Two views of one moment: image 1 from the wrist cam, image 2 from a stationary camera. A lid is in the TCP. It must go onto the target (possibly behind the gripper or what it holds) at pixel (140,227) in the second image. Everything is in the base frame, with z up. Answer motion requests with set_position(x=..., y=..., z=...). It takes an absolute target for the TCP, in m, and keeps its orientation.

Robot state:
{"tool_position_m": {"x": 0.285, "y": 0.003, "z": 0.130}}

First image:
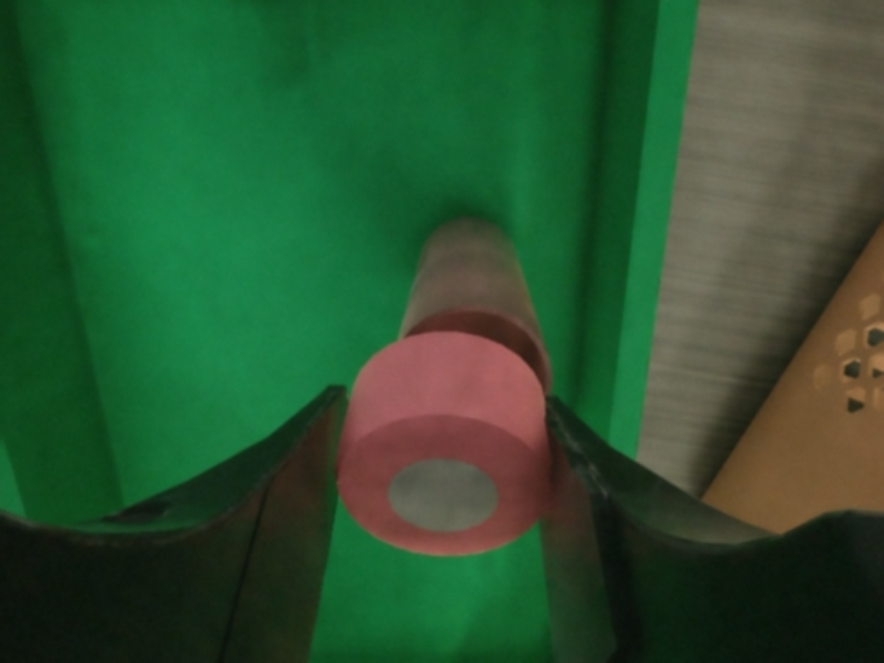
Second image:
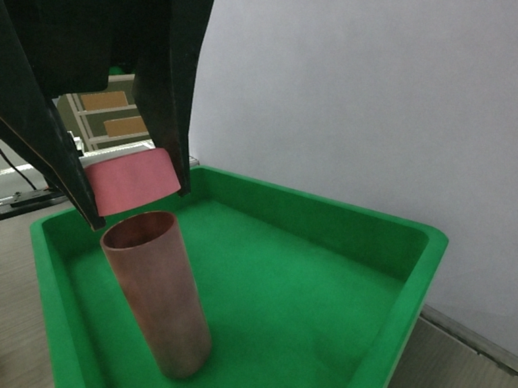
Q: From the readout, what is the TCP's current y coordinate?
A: 0.003

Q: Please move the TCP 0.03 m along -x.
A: set_position(x=0.255, y=0.003, z=0.130)
